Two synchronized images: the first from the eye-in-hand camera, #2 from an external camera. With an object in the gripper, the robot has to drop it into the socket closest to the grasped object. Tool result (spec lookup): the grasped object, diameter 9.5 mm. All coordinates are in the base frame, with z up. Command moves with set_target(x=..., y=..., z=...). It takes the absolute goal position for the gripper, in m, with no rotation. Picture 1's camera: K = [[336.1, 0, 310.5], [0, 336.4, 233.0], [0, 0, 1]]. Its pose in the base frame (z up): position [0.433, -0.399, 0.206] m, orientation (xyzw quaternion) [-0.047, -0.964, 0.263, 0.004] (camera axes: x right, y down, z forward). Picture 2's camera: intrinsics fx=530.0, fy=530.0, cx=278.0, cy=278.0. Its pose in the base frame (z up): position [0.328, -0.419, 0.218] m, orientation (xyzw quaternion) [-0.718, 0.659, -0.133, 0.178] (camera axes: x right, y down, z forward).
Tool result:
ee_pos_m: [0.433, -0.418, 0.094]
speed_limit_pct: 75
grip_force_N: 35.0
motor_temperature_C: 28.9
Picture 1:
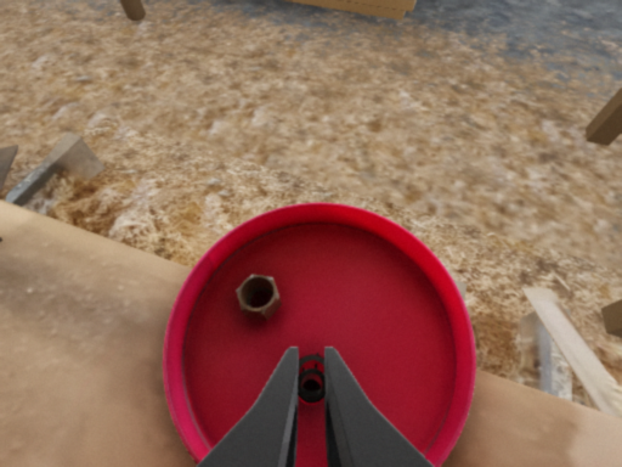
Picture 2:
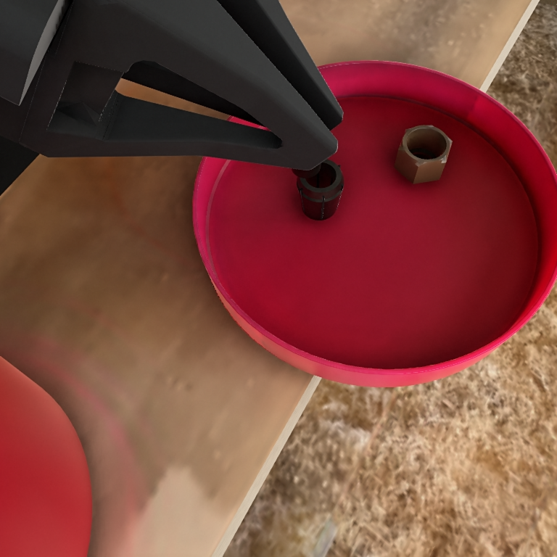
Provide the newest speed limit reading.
75%

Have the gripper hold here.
set_target(x=0.433, y=-0.418, z=0.094)
